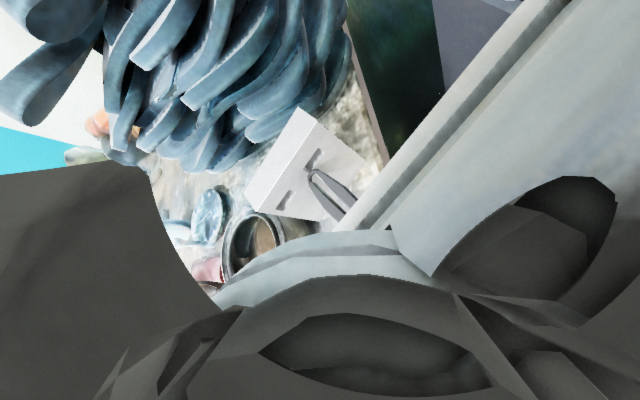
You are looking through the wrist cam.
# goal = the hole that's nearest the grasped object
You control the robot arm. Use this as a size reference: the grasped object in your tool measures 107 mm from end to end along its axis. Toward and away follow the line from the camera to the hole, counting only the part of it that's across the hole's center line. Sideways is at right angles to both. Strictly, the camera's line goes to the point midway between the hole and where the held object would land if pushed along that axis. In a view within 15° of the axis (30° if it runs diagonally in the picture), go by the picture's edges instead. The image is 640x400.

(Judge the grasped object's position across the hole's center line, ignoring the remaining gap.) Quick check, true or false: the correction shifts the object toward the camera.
True

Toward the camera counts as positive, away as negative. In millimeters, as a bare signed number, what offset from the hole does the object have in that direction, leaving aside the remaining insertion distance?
-4.4

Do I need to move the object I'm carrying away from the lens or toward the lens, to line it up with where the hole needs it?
I need to move it toward the lens.

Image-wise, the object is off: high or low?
Low

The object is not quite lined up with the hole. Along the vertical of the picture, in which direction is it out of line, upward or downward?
Downward

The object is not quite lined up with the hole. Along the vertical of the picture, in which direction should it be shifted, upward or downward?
Upward
